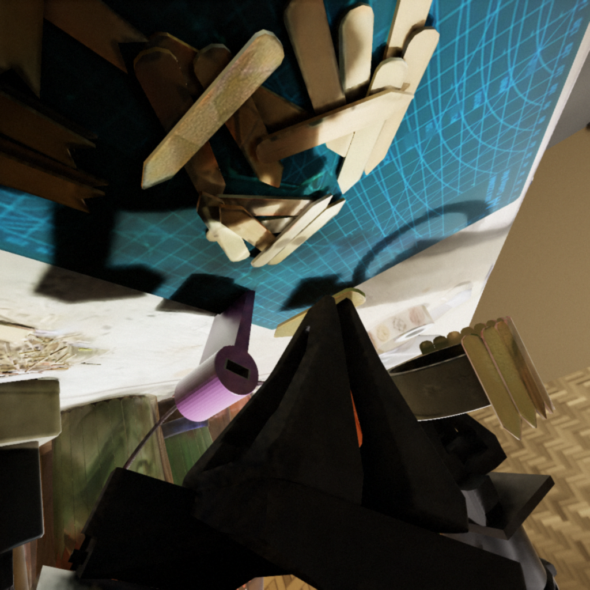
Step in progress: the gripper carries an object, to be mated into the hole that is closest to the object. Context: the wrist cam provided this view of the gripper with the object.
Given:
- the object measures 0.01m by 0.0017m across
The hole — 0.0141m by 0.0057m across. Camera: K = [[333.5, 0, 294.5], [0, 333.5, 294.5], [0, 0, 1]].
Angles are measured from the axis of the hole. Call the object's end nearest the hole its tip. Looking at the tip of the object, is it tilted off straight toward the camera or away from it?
Away
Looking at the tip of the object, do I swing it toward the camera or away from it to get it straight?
Toward
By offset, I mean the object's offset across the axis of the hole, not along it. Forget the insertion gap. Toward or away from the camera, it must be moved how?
Toward the camera
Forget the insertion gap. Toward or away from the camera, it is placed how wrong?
Too far away from the camera
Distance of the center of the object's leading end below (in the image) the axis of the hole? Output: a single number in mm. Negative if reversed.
-3
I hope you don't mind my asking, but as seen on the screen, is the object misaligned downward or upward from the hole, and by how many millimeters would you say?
Upward, 3 mm
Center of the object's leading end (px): (274, 335)
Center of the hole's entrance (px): (237, 369)
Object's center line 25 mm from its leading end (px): (307, 319)
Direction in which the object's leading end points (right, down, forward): [-0.63, 0.37, 0.68]
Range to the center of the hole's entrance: 18.7 cm
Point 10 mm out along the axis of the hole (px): (248, 361)
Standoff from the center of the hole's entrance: 31 mm
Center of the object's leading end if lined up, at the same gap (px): (274, 344)
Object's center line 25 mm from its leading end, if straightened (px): (309, 311)
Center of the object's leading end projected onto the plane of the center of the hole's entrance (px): (238, 361)
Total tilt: 12°
